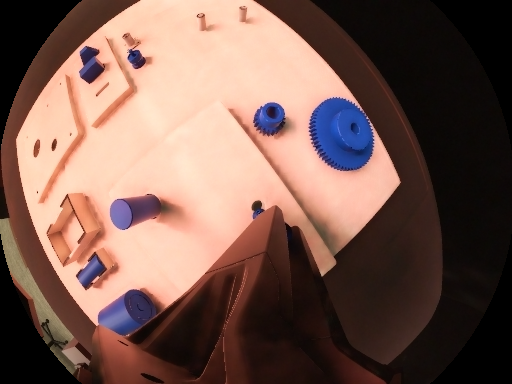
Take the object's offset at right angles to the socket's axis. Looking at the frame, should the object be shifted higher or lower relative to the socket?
Higher
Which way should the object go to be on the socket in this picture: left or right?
right
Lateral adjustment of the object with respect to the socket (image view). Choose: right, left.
Right
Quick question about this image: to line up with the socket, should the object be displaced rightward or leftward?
It should be displaced rightward.
